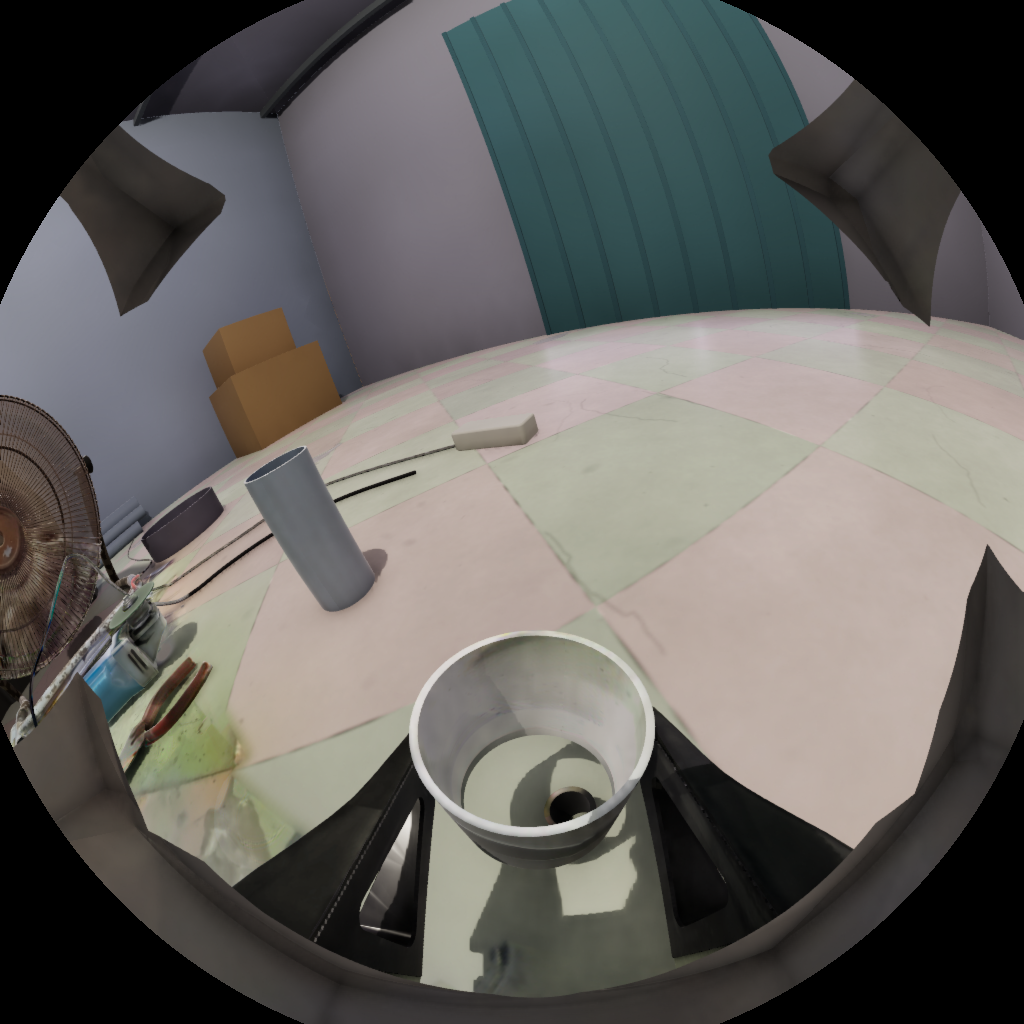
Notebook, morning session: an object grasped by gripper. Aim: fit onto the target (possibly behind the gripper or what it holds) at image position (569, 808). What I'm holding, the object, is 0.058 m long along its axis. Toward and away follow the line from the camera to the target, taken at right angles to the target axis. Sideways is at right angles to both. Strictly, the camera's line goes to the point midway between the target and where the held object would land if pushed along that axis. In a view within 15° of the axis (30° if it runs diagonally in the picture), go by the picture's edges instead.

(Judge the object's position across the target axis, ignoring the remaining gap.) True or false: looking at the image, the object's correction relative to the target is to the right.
True
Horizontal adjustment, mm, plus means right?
5.7 mm
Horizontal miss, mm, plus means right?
-5.7 mm
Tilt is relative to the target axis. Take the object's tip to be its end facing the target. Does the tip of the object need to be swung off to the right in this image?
Yes.
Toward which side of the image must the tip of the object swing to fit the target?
Right
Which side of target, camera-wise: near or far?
Far.
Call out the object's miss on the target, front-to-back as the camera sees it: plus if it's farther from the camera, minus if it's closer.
+8.4 mm
